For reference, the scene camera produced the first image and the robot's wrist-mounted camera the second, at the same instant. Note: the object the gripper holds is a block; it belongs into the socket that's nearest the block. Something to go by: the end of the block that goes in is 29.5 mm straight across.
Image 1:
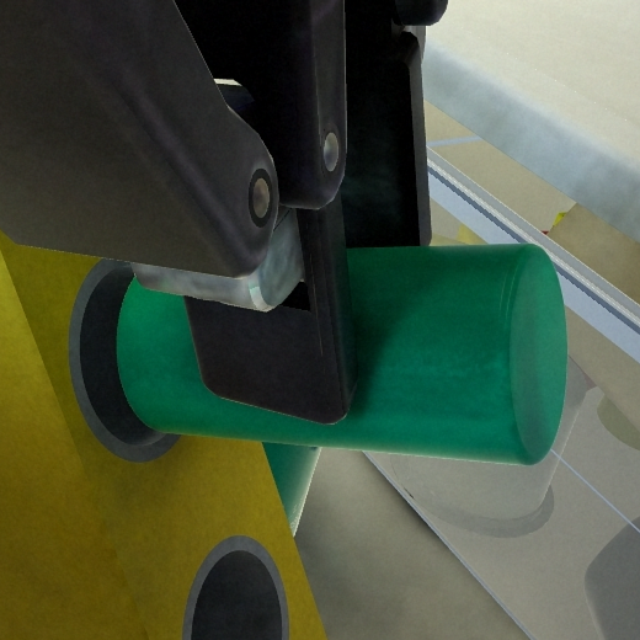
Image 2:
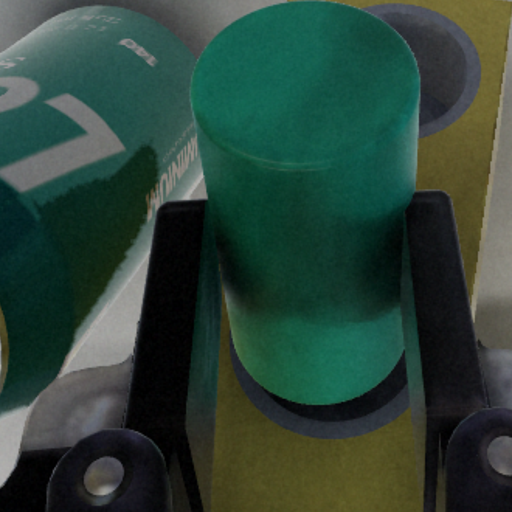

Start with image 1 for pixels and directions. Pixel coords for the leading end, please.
[165, 342]
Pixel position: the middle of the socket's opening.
[138, 354]
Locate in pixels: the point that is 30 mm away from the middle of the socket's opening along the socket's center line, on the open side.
[296, 341]
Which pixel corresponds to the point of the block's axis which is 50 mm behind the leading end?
[467, 351]
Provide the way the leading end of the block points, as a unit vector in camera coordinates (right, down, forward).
[-0.80, 0.01, 0.61]
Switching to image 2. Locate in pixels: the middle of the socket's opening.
[333, 330]
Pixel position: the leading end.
[320, 321]
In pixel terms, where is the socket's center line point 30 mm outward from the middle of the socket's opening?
[321, 244]
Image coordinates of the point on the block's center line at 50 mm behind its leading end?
[305, 124]
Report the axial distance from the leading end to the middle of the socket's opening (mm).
5.0 mm
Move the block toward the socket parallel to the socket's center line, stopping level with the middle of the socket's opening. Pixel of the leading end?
[322, 334]
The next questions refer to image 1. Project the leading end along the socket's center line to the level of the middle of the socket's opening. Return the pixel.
[141, 345]
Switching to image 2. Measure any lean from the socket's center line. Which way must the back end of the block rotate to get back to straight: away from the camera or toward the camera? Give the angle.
Toward the camera, 5°
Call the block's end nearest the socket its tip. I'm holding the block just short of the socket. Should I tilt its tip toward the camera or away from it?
Away from the camera.
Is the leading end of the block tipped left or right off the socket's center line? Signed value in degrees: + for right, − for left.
-2
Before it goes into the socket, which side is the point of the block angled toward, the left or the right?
It's angled toward the left.
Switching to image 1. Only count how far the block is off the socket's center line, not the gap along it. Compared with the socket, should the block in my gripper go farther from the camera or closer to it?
It should go closer to the camera.
